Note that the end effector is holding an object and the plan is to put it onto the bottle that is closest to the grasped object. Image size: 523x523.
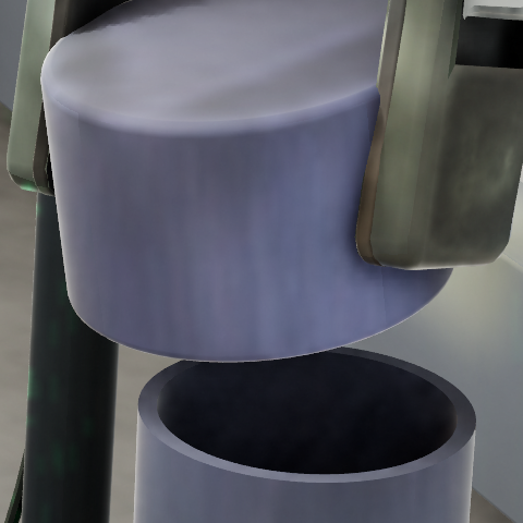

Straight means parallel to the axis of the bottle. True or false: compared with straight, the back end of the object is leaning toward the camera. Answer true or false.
true
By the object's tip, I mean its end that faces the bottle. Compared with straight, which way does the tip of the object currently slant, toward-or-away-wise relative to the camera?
Away from the camera
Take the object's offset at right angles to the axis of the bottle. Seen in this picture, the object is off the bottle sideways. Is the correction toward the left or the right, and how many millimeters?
Toward the right, 5.6 mm
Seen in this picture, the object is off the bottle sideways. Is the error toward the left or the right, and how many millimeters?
Toward the left, 5.6 mm
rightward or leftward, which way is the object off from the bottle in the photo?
leftward
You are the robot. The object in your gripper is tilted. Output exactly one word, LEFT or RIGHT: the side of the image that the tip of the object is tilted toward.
RIGHT
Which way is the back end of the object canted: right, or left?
It's canted left.
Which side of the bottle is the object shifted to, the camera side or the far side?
The far side, 8.6 mm.
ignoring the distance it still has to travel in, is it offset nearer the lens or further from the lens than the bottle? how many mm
further from the lens, 8.6 mm
